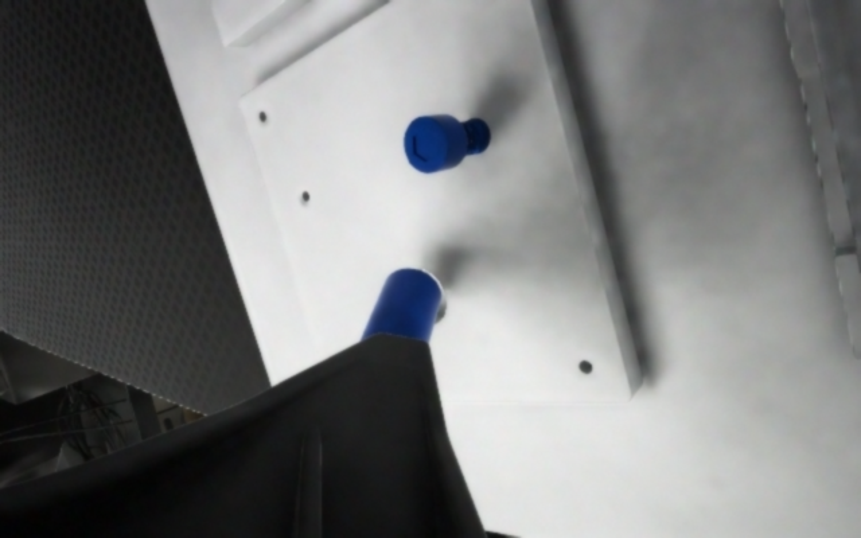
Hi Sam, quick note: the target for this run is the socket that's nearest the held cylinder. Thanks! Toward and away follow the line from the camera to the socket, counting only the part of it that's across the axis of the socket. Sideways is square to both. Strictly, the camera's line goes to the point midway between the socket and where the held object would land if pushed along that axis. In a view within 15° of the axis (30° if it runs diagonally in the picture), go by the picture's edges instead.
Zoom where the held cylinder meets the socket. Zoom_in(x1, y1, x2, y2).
zoom_in(310, 190, 510, 390)
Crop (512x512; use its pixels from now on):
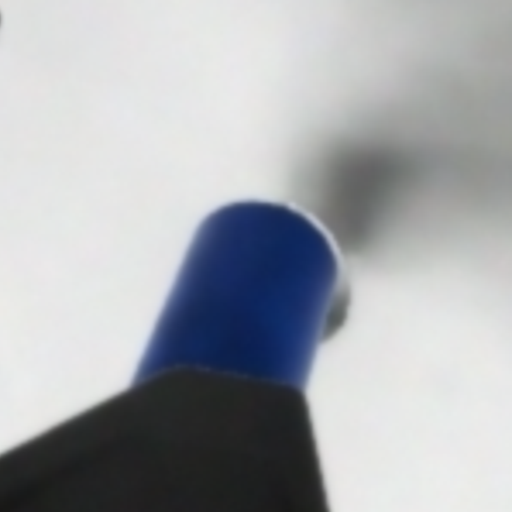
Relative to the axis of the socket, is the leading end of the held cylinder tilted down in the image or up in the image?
up
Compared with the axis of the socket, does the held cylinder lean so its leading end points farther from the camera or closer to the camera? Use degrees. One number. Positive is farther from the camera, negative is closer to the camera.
15
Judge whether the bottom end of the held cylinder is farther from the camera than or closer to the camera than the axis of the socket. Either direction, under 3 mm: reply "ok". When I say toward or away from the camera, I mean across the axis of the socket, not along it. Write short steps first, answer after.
Leading end at [263, 261], socket at [287, 275]
Gap along the axis ≈ 9.2 mm
Pushed straight in, it lands at [316, 236]
Its miss has a component of 42.6 px closer to the camera
Scale that way ≈ 6.66 px/mm
Offset = 42.6 / 6.66 = 6.4 mm
Final answer: closer
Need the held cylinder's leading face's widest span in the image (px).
151
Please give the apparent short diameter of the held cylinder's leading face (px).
119
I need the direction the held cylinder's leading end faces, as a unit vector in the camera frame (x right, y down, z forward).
[0.18, -0.55, 0.82]
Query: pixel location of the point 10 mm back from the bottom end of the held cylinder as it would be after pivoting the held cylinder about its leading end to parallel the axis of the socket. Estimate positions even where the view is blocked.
[200, 290]
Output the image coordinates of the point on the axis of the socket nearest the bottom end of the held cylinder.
[234, 300]
